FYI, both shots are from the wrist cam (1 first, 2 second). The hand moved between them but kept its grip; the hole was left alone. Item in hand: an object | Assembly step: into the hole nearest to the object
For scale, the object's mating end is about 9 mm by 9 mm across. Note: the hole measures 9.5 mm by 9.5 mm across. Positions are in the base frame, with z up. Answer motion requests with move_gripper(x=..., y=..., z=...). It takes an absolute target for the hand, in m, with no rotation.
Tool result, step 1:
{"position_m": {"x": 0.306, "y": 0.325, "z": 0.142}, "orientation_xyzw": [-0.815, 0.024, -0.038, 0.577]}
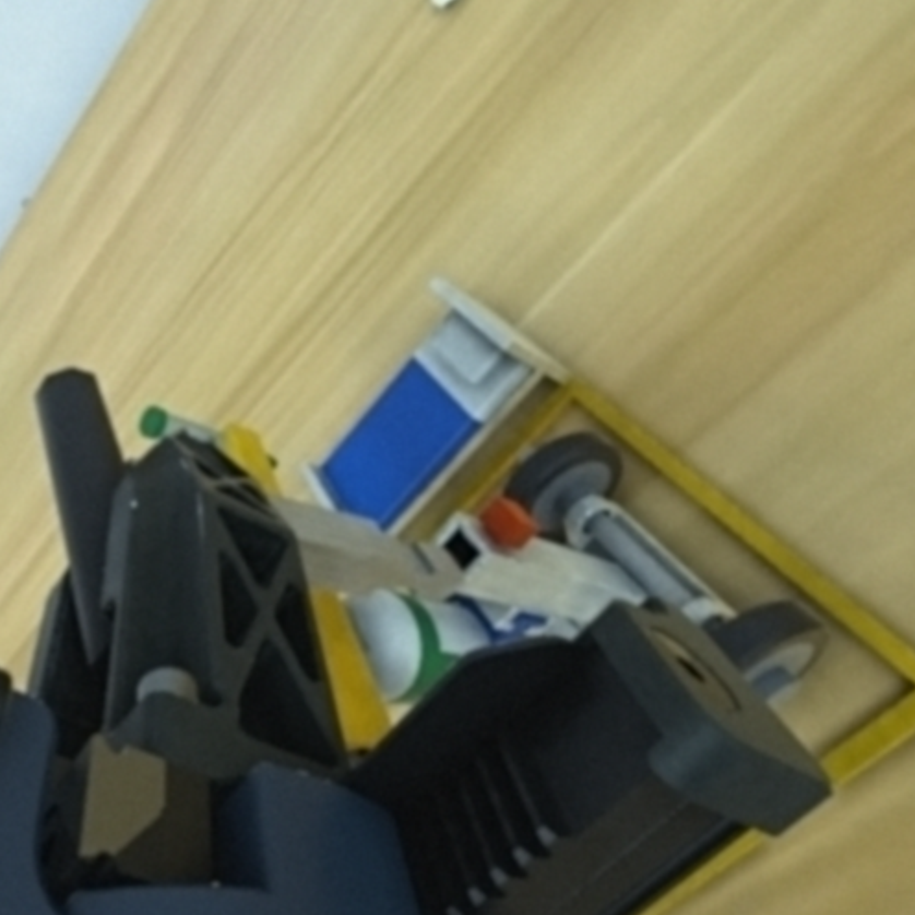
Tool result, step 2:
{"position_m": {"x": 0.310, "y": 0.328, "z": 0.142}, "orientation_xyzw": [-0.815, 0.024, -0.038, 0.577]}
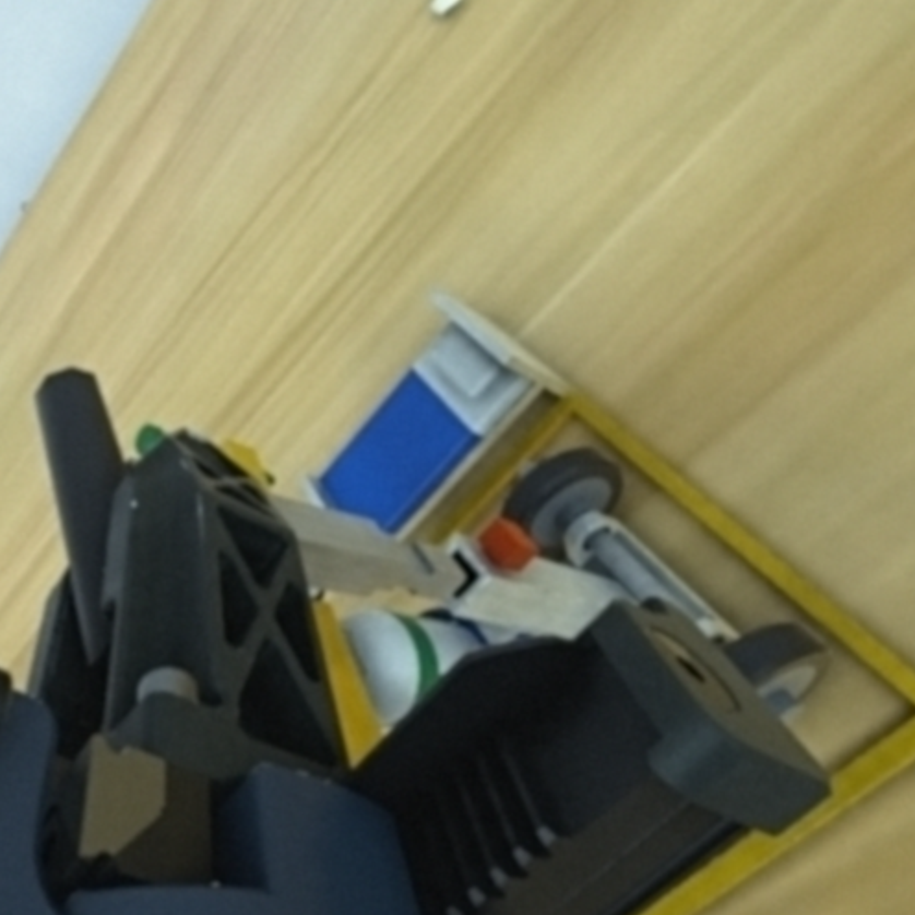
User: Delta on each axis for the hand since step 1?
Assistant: {"x": 0.004, "y": 0.003, "z": 0.000}

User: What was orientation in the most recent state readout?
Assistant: [-0.815, 0.024, -0.038, 0.577]

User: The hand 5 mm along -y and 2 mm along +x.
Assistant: move_gripper(x=0.312, y=0.323, z=0.142)
